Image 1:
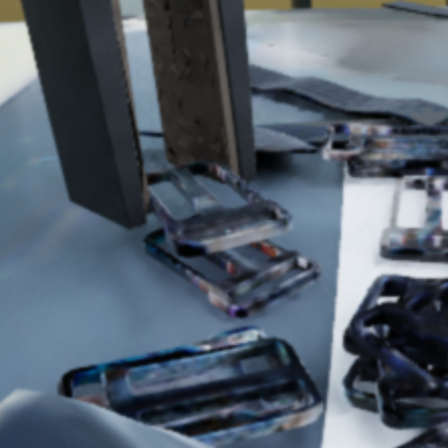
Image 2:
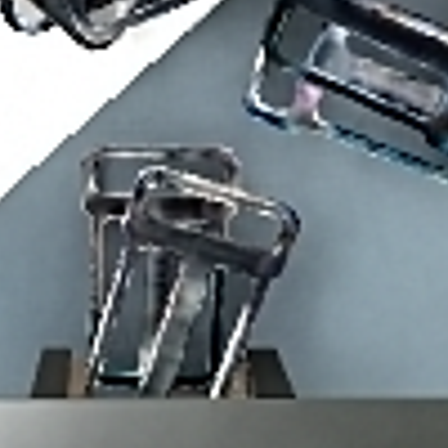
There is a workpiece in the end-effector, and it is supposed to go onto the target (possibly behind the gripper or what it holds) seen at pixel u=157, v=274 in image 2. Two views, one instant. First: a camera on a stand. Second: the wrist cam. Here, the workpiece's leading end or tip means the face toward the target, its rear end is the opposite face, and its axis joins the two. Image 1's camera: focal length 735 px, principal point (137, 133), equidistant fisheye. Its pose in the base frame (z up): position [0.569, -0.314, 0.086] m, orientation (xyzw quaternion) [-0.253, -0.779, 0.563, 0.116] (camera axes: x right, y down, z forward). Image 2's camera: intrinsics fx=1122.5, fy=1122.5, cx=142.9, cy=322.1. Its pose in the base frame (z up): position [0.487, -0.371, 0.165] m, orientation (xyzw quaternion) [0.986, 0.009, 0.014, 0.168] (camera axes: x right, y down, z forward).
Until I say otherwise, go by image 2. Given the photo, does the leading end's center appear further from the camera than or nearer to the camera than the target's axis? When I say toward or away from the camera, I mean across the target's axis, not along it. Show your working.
Image 2: leading end at (180, 310), target at (157, 274)
Image 1: leading end at (204, 207), target at (224, 252)
Let g be the gap along the axis, d the offset away from image 2's camera, and s the offset to the right in image 2
s ≈ 2.4 mm
In image 2 it looks 5.2 mm out along the axis: 0.29 g + 0.96 d - 0.02 s = 5.2
In image 1 it looks 8.9 mm out along the axis: 0.87 g + 0.34 d - 0.36 s = 8.9
Solving: g = 10.3 mm, d = 2.4 mm
So: further
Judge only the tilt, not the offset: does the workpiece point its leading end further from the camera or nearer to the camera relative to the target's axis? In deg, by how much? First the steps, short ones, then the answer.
Leading end at (180, 310)
10 mm back along its center line: (185, 337)
If it were straight, that would be at (185, 336)
The difference has a component of 1.9 px further from the camera
At about 7.48 px/mm, that's 1.9 / 7.48 = 0.3 mm
Its rear end leans asin(0.3 / 10) = 2° that way, so its leading end points nearer to the camera
So: 2 degrees nearer
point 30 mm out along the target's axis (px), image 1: (215, 108)
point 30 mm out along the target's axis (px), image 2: (167, 348)
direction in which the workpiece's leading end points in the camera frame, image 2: [-0.02, -0.36, 0.93]
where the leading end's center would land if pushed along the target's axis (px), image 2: (176, 287)
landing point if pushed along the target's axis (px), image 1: (207, 253)
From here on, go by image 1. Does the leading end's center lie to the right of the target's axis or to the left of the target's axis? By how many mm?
3.4 mm left
